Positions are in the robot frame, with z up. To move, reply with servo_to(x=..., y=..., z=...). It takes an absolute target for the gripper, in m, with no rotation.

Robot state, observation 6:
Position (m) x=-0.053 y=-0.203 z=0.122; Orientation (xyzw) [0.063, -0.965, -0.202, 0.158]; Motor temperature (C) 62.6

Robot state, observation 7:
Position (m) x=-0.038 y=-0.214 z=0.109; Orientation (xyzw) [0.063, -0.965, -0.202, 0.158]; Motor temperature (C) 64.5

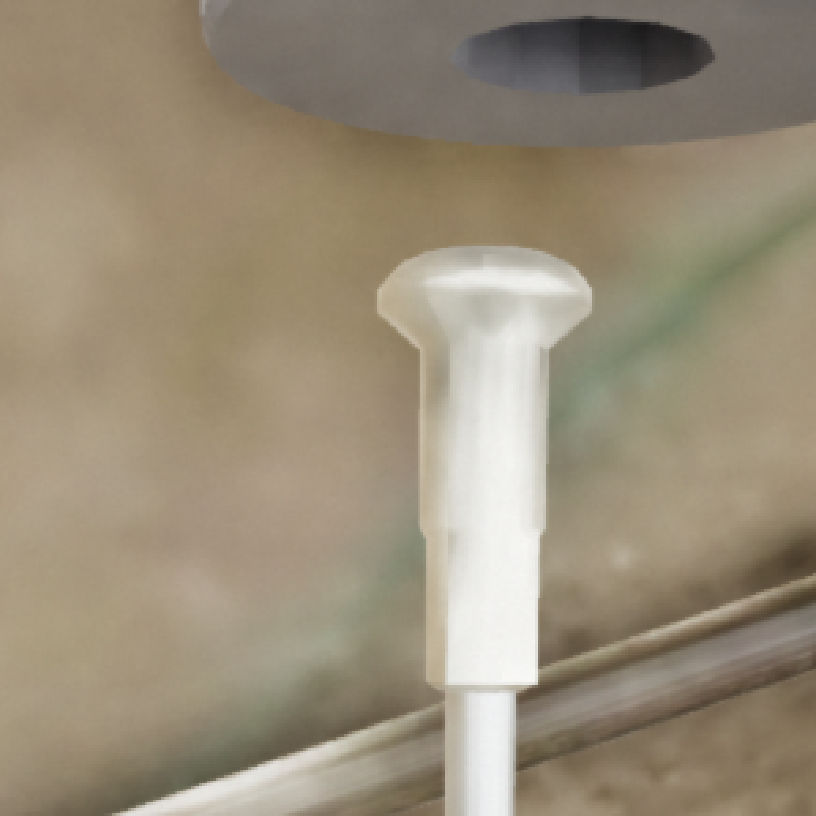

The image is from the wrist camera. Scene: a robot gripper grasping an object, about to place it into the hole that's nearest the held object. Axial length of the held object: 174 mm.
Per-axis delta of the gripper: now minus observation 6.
x=0.015 y=-0.011 z=-0.013

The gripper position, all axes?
x=-0.038 y=-0.214 z=0.109

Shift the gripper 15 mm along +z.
servo_to(x=-0.038, y=-0.214, z=0.124)
